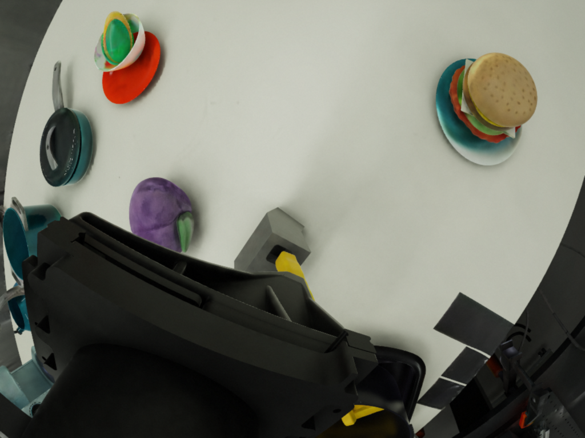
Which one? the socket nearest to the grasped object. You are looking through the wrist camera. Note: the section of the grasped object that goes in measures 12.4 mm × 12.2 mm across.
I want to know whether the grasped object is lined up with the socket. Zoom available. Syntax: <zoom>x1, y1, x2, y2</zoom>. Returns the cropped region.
<zoom>230, 200, 330, 300</zoom>
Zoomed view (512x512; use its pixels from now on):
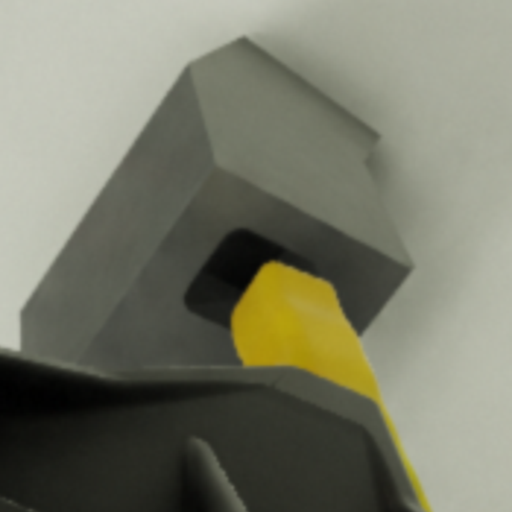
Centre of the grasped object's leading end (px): (279, 295)
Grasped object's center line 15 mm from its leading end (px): (301, 356)
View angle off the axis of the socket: 33°
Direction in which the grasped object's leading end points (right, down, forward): [-0.21, -0.41, 0.89]
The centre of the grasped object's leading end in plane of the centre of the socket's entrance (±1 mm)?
No
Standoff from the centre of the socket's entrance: 7.2 mm
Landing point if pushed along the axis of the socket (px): (271, 268)
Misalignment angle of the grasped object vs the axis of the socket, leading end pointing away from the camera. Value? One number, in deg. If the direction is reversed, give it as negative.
-1
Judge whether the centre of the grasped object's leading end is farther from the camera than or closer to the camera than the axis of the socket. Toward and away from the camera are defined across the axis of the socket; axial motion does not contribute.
Closer
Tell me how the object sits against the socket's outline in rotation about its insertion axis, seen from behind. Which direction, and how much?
Counterclockwise, 5 degrees
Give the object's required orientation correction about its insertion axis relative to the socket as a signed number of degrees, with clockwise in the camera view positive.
5°
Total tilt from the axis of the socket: 1°
